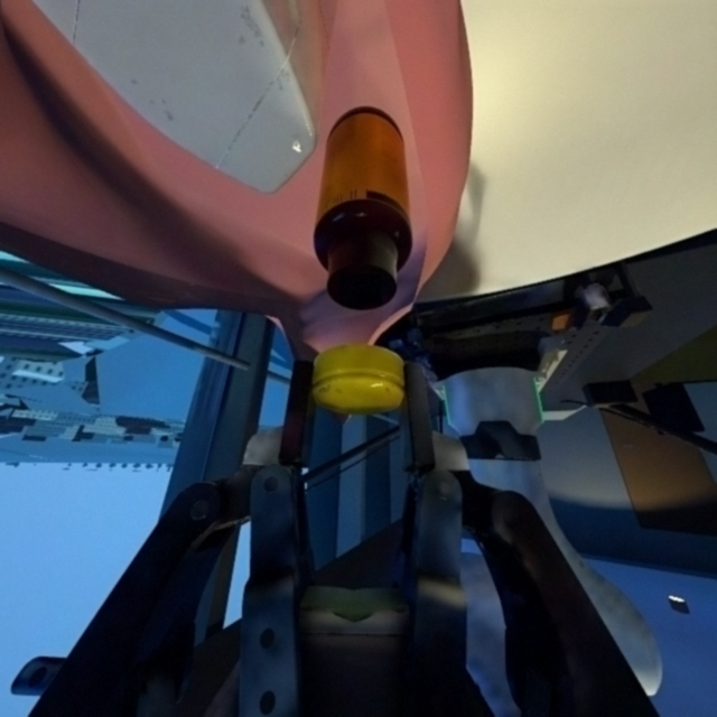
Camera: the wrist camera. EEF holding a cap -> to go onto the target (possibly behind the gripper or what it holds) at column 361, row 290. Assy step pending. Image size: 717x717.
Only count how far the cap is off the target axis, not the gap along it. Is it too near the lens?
No

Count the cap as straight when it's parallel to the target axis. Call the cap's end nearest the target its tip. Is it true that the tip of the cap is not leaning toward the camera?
Yes

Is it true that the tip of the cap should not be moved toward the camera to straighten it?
No
